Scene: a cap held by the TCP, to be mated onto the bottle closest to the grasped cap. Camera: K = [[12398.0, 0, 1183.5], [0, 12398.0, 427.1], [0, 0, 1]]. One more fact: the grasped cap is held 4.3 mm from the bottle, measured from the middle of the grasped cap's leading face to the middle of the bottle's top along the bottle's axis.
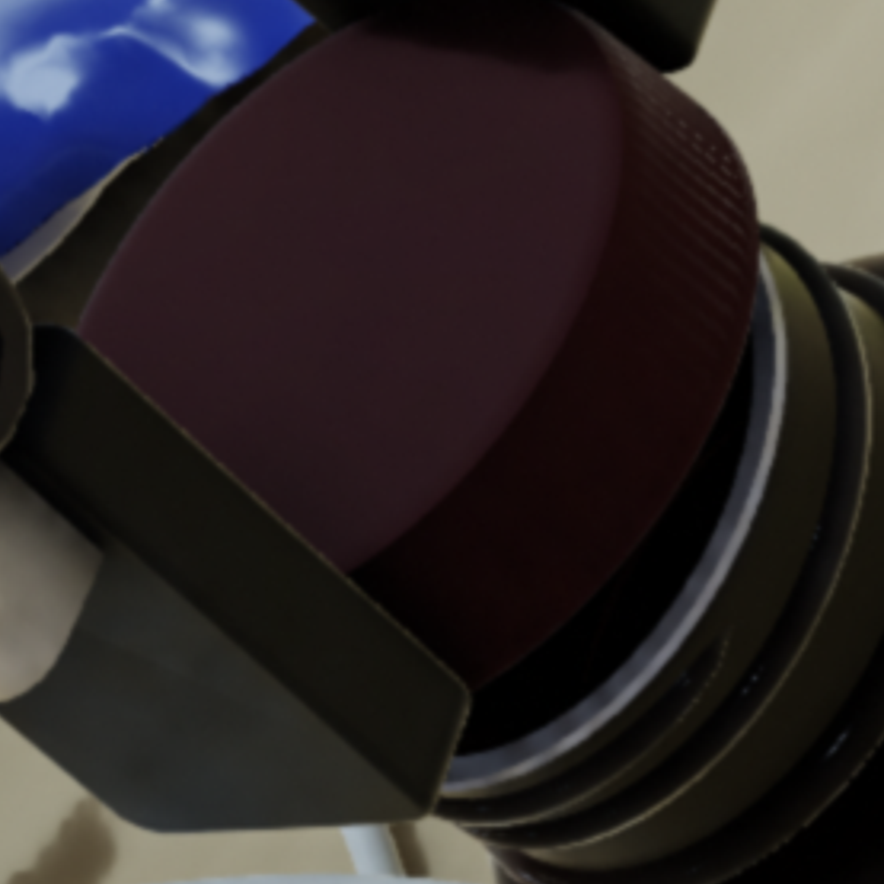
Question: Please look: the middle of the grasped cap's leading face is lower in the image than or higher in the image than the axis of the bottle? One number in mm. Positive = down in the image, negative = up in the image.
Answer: -1.1
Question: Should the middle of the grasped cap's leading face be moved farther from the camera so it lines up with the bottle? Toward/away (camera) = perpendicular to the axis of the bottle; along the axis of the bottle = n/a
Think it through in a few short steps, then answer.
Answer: Leading end at (457, 411), bottle at (532, 480)
Gap along the axis ≈ 4.3 mm
Pushed straight on, it lands at (514, 444)
Its miss has a component of 33.4 px farther from the camera
Scale that way ≈ 11.44 px/mm
Offset = 33.4 / 11.44 = 2.9 mm
=> No
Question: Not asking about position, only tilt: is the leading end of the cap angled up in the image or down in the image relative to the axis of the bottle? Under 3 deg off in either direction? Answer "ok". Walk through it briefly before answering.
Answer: Leading end at (457, 411)
10 mm back along its center line: (335, 311)
If it were straight, that would be at (326, 333)
The difference has a component of 23.8 px up in the image
At about 19.14 px/mm, that's 23.8 / 19.14 = 1.2 mm
Its back end leans asin(1.2 / 10) = 7° that way, so its leading end points down in the image
=> Down
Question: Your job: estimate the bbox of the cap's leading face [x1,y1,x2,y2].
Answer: [160, 83, 762, 747]
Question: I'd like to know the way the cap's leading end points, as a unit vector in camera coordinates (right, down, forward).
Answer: [0.60, 0.52, 0.60]
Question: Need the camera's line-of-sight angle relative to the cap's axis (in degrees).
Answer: 56 deg
